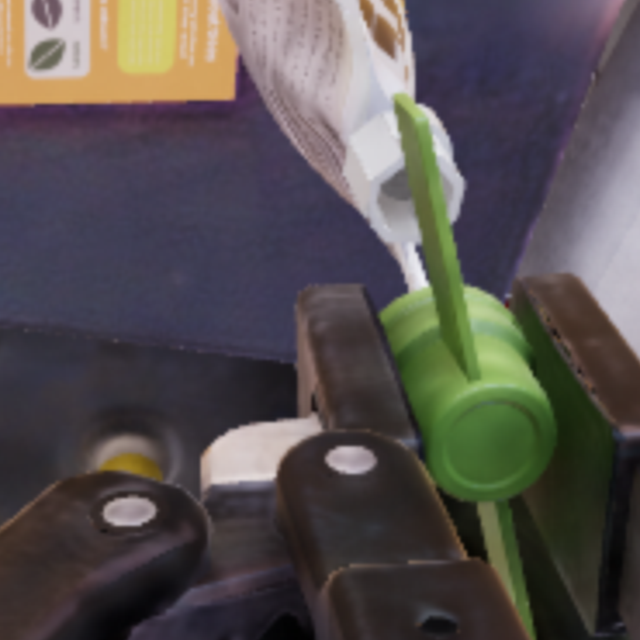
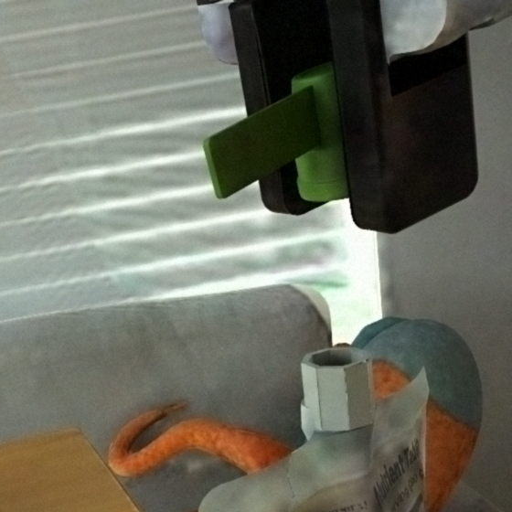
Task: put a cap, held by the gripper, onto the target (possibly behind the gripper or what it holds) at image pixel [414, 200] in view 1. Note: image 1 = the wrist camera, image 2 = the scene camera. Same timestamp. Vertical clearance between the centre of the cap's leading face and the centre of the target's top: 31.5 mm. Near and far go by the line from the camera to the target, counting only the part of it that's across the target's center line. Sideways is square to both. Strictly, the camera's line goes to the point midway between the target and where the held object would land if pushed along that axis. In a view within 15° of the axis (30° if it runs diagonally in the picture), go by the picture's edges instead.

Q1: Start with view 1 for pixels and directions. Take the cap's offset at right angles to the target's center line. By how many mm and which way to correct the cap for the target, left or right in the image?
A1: 6 mm right
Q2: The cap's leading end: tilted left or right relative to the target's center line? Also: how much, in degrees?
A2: 5° left
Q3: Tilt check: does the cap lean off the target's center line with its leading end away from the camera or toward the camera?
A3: Away
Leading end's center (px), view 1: x=436, y=363
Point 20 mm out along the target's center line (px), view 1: x=457, y=282
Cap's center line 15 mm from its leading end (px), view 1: x=478, y=424
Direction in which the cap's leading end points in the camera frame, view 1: [-0.09, -0.46, 0.88]
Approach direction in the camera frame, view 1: [-0.09, -0.59, 0.80]
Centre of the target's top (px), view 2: x=335, y=357
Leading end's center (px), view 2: x=355, y=183
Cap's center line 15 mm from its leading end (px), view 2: x=336, y=96
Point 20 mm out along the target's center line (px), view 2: x=327, y=251
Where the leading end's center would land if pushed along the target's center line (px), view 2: x=367, y=358
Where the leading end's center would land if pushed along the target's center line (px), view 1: x=371, y=223
